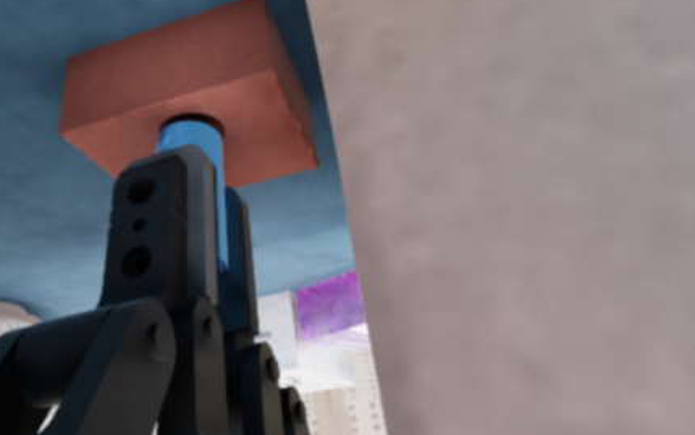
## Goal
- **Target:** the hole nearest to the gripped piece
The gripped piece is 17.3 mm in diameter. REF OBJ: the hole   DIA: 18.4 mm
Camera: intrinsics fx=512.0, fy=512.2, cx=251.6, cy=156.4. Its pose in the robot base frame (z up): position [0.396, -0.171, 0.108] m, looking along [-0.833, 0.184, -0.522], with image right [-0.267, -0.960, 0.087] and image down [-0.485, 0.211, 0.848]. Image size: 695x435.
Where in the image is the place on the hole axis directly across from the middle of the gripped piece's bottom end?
(192, 143)

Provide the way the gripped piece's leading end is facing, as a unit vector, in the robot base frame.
[-0.09, 0.01, -1.00]

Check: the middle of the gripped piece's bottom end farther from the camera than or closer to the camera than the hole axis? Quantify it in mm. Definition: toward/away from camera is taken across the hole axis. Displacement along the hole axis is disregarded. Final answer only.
closer, 1.4 mm

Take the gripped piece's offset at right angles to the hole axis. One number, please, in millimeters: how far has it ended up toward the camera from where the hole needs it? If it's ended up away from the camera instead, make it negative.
+1.4 mm

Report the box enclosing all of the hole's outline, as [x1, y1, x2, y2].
[158, 112, 225, 150]

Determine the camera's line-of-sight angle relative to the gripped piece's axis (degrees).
51°

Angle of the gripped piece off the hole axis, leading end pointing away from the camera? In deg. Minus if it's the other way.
5

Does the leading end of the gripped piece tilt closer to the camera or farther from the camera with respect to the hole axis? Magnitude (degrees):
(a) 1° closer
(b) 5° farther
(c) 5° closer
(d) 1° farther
b

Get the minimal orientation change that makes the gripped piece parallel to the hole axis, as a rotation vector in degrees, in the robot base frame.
[-1, -5, 0]

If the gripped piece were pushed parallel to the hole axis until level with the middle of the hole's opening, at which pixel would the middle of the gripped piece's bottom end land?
(189, 130)

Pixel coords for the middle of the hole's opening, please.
(192, 132)

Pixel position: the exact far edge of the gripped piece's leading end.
(190, 160)

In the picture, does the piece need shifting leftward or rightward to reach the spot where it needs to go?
It needs shifting rightward.

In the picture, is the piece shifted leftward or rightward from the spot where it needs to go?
It's shifted leftward.

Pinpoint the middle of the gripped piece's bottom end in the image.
(189, 141)
